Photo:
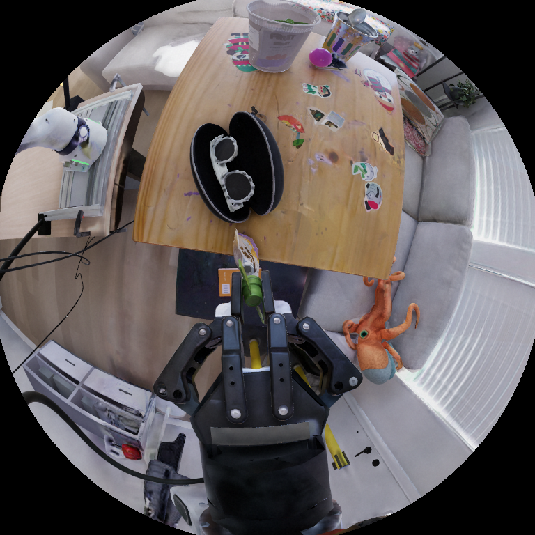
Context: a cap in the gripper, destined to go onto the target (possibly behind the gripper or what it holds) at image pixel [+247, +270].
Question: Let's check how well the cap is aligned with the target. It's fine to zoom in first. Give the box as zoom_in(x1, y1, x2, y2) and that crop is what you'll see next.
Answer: zoom_in(190, 230, 290, 330)
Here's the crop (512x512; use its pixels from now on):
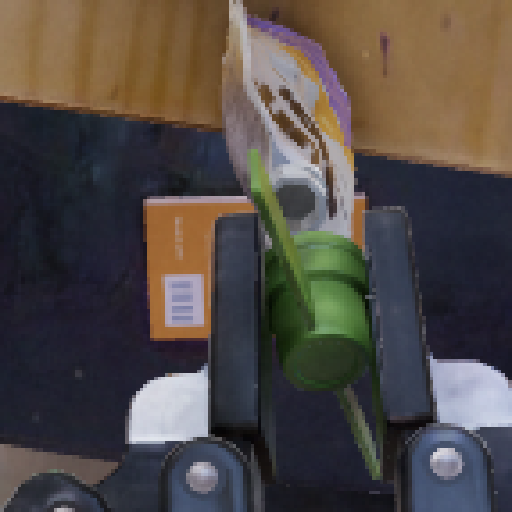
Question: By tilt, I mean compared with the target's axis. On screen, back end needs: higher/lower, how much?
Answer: Higher, 25°
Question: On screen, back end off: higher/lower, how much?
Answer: Lower, 25°
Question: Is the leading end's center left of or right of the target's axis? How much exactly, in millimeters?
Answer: Right, 1 mm
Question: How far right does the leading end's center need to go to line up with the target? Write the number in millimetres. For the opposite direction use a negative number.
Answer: -1
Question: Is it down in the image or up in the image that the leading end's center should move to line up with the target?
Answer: Up
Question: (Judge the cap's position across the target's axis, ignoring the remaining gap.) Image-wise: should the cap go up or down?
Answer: Up
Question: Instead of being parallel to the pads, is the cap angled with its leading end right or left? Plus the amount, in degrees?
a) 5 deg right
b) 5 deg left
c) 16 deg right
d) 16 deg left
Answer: b
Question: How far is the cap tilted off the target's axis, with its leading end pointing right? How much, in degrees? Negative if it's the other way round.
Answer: -2
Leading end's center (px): (311, 273)
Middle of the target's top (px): (294, 208)
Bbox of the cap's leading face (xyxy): [255, 229, 368, 313]
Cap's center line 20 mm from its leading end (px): (327, 365)
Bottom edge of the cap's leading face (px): (310, 313)
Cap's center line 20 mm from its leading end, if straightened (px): (322, 314)
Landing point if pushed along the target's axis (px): (301, 231)
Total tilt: 26 deg
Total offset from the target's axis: 5 mm
